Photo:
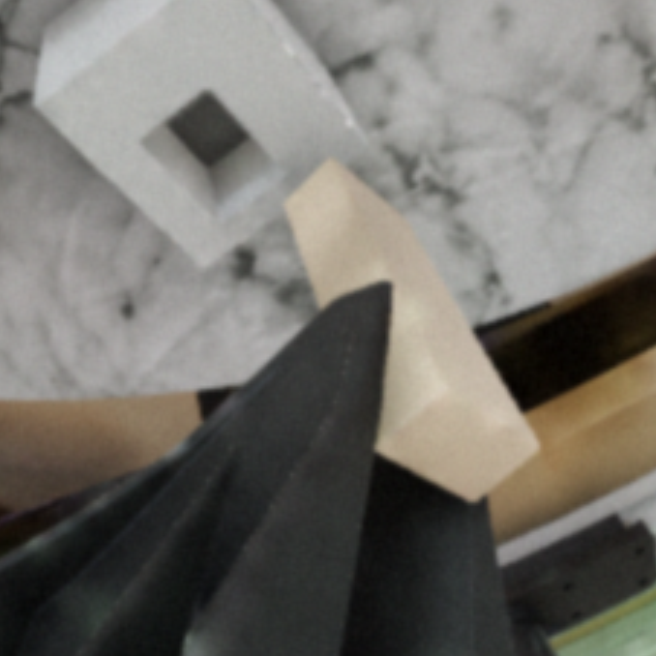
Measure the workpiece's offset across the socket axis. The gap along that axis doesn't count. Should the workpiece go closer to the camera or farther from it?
Closer
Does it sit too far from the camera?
Yes.
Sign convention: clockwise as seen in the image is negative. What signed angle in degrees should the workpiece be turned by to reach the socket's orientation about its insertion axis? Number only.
-9
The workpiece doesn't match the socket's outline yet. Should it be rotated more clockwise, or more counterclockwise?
It should be rotated more clockwise.
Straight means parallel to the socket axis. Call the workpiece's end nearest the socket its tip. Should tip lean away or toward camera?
toward
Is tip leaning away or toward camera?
away
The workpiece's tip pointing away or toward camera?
away
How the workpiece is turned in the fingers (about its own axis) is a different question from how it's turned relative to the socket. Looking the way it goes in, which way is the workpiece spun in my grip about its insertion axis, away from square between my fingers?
Counterclockwise
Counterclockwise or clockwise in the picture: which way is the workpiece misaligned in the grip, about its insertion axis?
counterclockwise
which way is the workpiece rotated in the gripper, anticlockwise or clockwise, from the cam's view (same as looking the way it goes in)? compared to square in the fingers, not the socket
anticlockwise
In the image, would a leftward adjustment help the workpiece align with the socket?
Yes
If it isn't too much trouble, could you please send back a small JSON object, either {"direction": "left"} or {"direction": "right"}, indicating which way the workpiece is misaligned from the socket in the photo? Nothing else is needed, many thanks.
{"direction": "right"}
